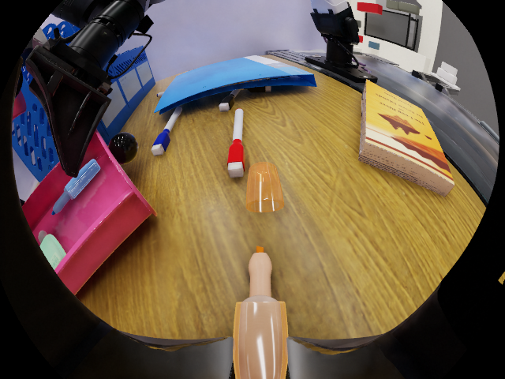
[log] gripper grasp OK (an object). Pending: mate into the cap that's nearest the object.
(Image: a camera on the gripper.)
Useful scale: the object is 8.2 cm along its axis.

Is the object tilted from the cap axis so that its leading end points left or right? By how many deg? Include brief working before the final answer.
Leading end at (259,246)
50 mm back along its center line: (260,333)
If it were straight, that would be at (262,333)
The difference has a component of 1.6 px left
At about 2.01 px/mm, that's 1.6 / 2.01 = 0.8 mm
Its tail end leans asin(0.8 / 50) = 1° that way, so its leading end points right
Answer: 1 deg right

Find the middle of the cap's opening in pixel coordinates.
(265,206)

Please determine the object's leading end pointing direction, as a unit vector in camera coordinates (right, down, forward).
[0.01, -0.76, 0.66]

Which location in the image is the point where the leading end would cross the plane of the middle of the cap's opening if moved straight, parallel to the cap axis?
(258,208)

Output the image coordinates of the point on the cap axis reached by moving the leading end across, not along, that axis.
(267,244)
